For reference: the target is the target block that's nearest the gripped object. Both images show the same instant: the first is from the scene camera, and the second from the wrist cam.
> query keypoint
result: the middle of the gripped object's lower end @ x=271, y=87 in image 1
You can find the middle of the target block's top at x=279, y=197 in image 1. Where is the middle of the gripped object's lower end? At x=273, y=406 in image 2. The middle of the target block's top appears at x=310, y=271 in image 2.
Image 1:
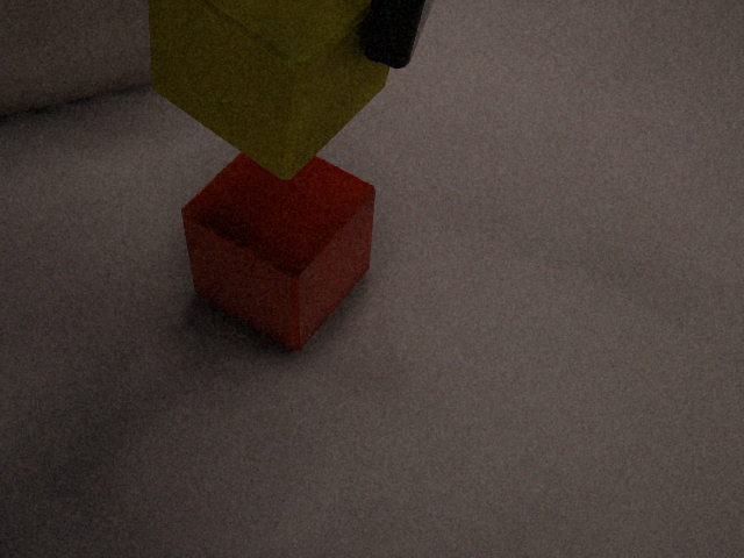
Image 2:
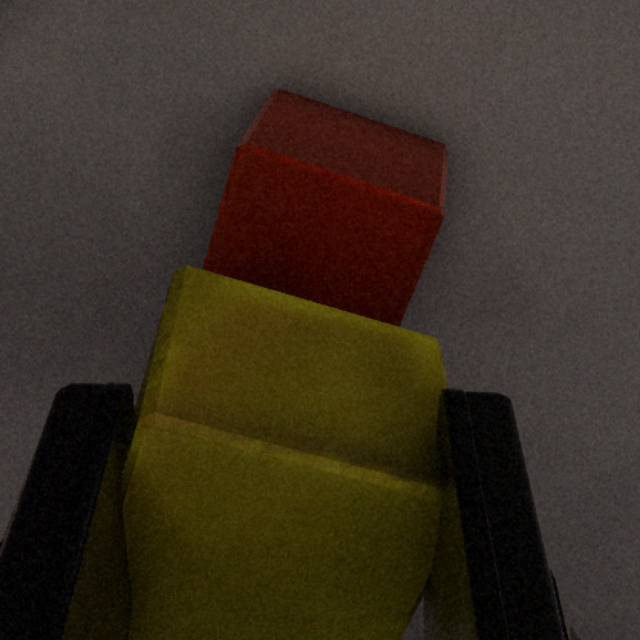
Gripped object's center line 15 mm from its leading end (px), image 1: x=278, y=25
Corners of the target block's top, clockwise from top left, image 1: x=176, y=210, x=264, y=125, x=379, y=185, x=296, y=279
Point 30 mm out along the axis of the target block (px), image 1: x=274, y=87
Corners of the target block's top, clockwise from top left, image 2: x=235, y=140, x=447, y=211, x=377, y=388, x=185, y=325
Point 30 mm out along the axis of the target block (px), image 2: x=274, y=380
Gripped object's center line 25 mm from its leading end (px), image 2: x=265, y=560
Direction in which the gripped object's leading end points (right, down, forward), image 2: [0.01, -0.55, 0.83]
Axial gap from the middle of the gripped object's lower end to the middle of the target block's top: 32 mm
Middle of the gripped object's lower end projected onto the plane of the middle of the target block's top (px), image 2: x=311, y=285
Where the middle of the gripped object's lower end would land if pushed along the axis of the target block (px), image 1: x=276, y=205

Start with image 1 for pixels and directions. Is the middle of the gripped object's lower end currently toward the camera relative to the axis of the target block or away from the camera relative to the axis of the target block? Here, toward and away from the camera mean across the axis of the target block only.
Toward

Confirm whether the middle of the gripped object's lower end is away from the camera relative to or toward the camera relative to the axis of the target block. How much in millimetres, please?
Toward, 2 mm

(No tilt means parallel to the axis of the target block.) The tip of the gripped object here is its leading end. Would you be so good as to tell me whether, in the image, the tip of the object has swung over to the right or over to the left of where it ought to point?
It has swung 6° over to the left.

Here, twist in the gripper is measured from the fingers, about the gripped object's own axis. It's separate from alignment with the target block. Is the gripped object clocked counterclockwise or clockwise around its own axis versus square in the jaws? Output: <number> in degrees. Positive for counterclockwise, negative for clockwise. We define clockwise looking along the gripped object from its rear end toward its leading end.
-16

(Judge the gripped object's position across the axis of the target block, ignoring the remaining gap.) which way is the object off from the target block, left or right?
left

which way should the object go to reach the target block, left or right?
right

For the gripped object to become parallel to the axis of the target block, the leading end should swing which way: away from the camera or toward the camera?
Toward

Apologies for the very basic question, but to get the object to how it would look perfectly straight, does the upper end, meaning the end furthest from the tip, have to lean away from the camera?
Yes

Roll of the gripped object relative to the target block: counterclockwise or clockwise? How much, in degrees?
Clockwise, 2°

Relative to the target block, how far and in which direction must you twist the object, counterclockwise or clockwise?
Twist it 2° counterclockwise.

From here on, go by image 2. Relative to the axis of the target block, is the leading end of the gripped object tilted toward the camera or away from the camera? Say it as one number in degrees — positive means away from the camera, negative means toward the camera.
-1

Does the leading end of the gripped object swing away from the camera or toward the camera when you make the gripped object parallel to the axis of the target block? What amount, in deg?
Away, 1°

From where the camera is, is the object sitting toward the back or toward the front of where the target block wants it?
back

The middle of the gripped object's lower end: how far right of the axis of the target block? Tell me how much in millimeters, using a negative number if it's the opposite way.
1
